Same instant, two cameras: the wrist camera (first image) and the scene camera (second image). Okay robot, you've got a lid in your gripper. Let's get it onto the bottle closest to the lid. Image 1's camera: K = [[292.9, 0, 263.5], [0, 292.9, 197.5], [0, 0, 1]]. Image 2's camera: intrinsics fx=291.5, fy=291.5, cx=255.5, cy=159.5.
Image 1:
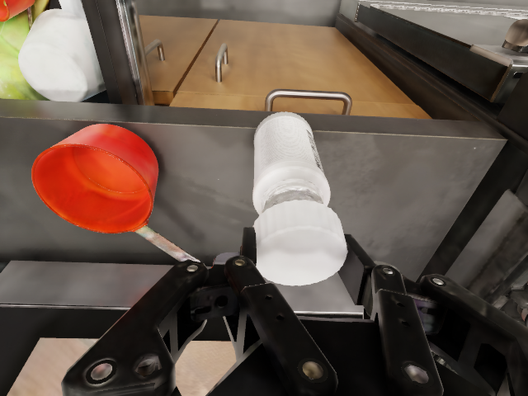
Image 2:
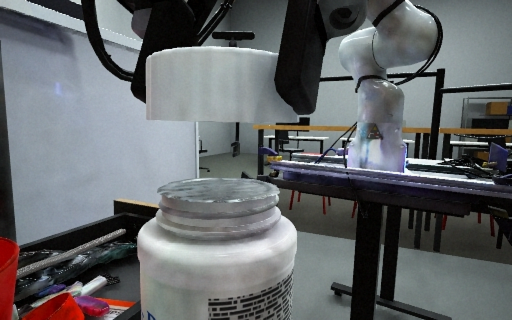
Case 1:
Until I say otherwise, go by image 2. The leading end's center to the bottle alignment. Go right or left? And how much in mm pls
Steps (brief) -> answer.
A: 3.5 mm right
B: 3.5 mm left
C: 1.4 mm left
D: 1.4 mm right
Leading end at (224, 120), bottle at (220, 185)
Gap along the axis ≈ 22.0 mm
Pushed straight on, it lands at (224, 183)
Its miss has a component of 3.9 px right
Scale that way ≈ 2.88 px/mm
Offset = 3.9 / 2.88 = 1.4 mm
So: C
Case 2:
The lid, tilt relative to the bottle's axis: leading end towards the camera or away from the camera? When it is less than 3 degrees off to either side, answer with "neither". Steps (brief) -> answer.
If it were straight, the lid would be seen about 91° from end-on
It's seen about 89° from end-on
Its rear end leans 91 - 89 = 2° towards the camera, so its leading end points away from the camera
So: neither
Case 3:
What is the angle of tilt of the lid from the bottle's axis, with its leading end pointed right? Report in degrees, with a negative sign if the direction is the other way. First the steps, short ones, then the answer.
Leading end at (224, 120)
10 mm back along its center line: (224, 91)
If it were straight, that would be at (224, 91)
The difference has a component of 0.1 px left
At about 2.92 px/mm, that's 0.1 / 2.92 = 0.0 mm
Its rear end leans asin(0.0 / 10) = 0° that way
So: 0
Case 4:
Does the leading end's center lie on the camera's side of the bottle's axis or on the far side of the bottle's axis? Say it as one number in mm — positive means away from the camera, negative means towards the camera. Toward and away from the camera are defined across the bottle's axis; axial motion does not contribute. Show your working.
Image 2: leading end at (224, 120), bottle at (220, 185)
Image 1: leading end at (296, 232), bottle at (293, 213)
Let g be the gap along the axis, d the offset away from image 2's camera, and s the offset to the right in image 2
s ≈ 1.4 mm
In image 2 it looks 22.6 mm out along the axis: 0.98 g + 0.21 d = 22.6
In image 1 it looks 11.3 mm out along the axis: 0.68 g - 0.7 d - 0.21 s = 11.3
Solving: g = 22.0 mm, d = 4.8 mm
So: 4.8
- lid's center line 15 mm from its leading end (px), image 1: (299, 253)
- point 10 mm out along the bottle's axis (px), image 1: (295, 224)
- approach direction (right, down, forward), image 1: [-0.02, -0.64, 0.77]
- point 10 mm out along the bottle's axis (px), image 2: (220, 156)
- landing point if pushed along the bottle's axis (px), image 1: (292, 207)
